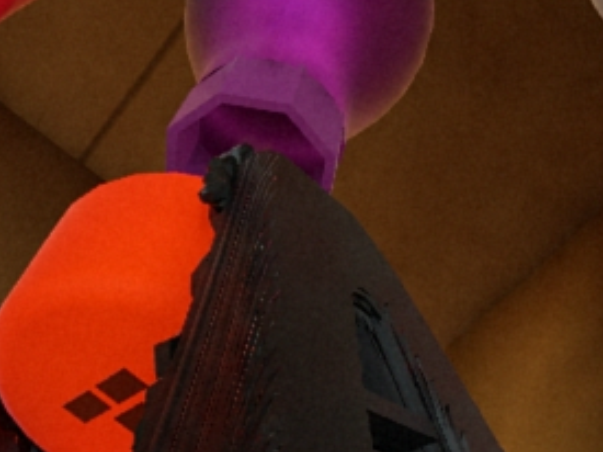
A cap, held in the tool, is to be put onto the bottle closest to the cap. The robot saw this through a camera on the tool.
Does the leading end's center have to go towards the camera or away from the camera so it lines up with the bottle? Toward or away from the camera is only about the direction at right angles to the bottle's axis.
away
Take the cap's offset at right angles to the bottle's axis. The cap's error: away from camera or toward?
Toward the camera.
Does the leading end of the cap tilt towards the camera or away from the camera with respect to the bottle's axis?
away
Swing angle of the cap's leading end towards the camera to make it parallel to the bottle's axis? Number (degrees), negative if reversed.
4
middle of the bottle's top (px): (247, 173)
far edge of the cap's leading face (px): (148, 388)
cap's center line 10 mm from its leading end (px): (159, 370)
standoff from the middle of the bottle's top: 29.4 mm
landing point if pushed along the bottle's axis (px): (250, 153)
